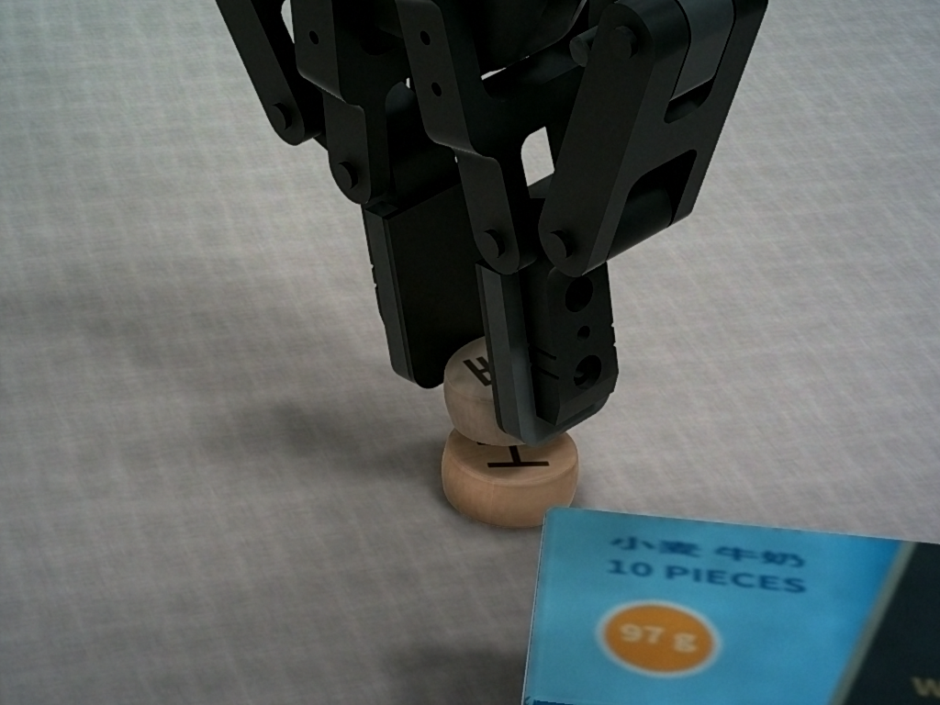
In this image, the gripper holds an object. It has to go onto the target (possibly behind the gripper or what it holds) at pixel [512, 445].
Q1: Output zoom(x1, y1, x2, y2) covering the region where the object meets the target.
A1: zoom(380, 330, 620, 570)
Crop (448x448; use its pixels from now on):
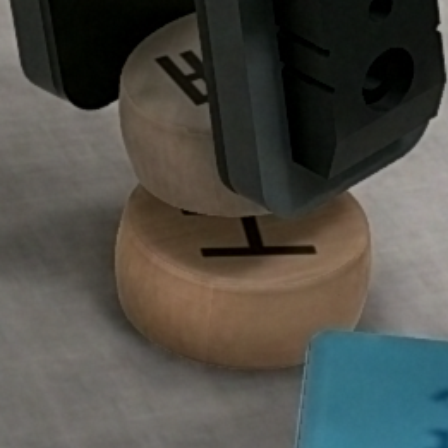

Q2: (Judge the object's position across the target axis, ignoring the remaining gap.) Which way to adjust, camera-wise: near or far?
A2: Near.

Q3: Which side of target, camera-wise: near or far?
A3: Far.

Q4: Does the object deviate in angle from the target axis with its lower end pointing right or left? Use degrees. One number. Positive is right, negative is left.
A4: 11

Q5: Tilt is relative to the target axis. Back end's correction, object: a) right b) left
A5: a
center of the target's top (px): [247, 215]
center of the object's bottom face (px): [253, 152]
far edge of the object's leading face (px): [260, 85]
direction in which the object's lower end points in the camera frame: [0.12, 0.85, 0.52]
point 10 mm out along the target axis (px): [255, 130]
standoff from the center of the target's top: 4.2 mm
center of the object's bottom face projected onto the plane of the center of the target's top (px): [250, 187]
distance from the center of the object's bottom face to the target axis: 5.1 mm
